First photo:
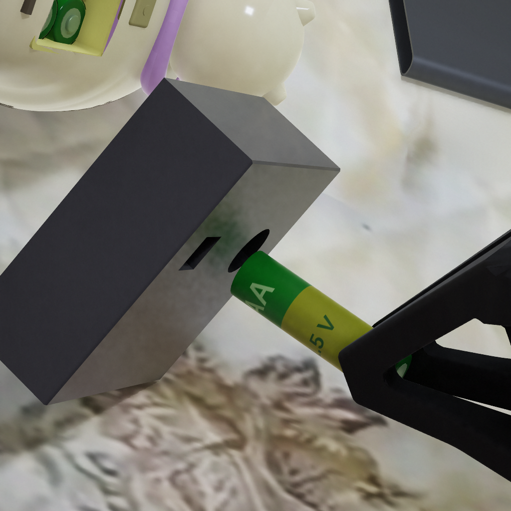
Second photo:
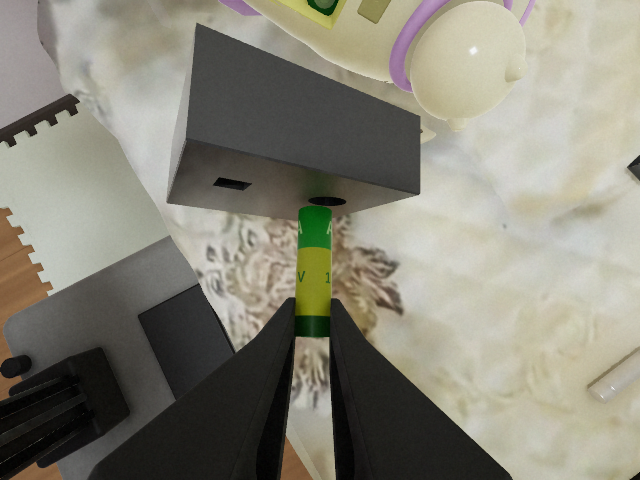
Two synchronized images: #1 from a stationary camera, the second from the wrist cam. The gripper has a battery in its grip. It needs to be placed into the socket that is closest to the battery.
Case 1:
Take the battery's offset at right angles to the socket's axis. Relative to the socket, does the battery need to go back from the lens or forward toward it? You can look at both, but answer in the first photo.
Back from the lens, 2.0 mm.

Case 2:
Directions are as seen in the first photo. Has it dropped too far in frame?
Yes

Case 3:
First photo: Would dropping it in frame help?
No

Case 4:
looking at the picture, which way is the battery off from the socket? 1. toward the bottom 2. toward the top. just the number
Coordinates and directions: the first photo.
1

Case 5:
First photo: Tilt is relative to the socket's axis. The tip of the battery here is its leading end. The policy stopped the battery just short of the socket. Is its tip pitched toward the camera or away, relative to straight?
Its tip is pitched away from the camera.

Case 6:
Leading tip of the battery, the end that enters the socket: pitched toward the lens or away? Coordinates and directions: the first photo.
Away

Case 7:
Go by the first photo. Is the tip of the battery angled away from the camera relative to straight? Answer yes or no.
yes

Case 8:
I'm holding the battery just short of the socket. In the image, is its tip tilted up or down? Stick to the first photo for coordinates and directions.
Down

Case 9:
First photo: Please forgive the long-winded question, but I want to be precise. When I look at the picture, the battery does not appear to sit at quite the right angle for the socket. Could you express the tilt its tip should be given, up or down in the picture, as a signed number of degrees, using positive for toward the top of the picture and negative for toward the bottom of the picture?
+8°
